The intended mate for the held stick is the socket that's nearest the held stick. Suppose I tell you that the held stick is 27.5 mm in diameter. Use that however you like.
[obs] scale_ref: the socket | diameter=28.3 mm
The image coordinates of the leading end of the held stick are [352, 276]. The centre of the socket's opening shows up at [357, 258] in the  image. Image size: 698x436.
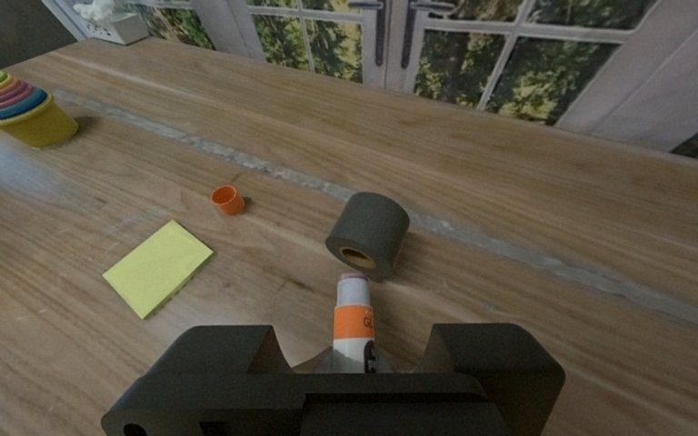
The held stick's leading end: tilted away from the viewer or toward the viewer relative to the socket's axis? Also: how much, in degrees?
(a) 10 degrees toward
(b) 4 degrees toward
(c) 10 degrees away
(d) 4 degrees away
c

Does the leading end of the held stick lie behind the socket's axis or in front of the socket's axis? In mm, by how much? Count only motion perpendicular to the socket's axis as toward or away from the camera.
Can't tell exactly from this view: probably between 8.0 mm in front and 3.0 mm behind. A closer look or another angle would help.

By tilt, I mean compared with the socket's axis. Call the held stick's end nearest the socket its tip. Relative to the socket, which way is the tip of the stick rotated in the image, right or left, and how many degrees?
Left, 24 degrees

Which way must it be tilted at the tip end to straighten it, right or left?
right

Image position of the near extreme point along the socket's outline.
[359, 252]

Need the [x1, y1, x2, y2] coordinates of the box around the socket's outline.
[342, 248, 372, 266]

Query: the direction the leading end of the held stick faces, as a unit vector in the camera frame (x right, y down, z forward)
[0.00, -0.79, 0.61]

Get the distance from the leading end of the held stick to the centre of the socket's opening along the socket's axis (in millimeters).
16.2 mm

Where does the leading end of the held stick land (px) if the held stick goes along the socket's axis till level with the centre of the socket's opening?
[360, 259]

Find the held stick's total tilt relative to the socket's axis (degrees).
26 degrees
